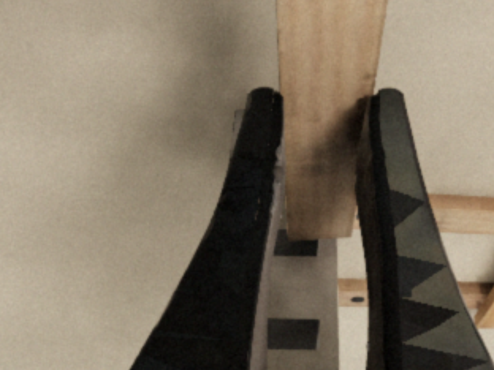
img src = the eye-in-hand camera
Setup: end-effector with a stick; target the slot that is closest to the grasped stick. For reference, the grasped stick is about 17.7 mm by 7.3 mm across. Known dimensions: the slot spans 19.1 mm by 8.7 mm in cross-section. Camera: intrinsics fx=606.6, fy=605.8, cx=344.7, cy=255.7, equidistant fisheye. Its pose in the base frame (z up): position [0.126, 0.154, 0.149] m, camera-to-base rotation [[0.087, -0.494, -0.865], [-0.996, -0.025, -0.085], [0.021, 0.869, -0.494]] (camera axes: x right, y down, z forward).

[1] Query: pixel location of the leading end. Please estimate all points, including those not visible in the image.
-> [318, 228]
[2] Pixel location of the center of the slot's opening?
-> [285, 242]
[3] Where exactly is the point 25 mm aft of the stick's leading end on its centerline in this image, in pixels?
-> [321, 181]
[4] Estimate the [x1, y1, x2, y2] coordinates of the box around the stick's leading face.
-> [286, 214, 351, 242]
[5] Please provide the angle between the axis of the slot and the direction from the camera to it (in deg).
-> 31
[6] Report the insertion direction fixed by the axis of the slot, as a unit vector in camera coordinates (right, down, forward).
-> [-0.09, 0.49, 0.87]
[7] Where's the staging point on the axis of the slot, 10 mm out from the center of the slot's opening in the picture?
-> [285, 223]
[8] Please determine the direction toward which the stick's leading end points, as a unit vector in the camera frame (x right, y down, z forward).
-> [-0.06, 0.41, 0.91]
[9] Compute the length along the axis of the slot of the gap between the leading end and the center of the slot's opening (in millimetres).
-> 3
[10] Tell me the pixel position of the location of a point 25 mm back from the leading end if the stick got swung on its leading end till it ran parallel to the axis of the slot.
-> [324, 173]
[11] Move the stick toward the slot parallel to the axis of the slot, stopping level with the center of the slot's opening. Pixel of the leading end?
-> [318, 234]
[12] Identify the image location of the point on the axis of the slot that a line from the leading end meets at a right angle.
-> [285, 236]
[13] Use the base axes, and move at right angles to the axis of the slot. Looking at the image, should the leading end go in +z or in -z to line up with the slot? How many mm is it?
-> 3 mm +z
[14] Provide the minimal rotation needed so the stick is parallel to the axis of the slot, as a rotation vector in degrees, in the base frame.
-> [0, 6, -2]
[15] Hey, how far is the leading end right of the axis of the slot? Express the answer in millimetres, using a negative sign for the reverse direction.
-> 9
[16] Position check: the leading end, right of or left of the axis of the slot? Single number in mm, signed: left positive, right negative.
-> -9
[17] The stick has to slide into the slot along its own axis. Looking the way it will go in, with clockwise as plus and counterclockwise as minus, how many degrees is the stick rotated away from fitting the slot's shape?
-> -5°
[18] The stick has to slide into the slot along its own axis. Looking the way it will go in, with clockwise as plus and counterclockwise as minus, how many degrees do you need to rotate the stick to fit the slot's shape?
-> +5°
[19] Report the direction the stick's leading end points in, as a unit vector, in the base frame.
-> [-0.99, -0.03, -0.10]
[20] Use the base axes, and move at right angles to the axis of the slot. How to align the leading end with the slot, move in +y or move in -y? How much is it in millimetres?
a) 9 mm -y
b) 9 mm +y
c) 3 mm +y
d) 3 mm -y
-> b
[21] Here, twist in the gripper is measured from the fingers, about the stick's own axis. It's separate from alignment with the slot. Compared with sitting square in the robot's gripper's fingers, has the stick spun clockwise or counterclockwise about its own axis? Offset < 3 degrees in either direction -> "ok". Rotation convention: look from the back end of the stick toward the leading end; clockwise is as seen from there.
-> Counterclockwise
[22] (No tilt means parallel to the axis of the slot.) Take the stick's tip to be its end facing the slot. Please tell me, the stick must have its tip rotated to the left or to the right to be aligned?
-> To the left.
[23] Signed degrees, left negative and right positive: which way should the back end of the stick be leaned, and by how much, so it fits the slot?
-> +2°
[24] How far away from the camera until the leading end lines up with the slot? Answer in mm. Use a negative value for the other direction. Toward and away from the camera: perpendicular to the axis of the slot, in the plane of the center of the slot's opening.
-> -3
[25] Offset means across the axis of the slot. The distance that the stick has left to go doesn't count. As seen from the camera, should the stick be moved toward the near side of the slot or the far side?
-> near
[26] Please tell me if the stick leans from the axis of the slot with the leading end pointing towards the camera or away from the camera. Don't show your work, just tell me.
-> Away
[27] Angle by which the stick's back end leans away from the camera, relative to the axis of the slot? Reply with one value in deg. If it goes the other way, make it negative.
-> -6
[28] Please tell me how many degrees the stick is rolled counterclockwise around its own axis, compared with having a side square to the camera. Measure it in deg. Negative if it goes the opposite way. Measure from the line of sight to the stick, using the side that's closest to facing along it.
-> 7
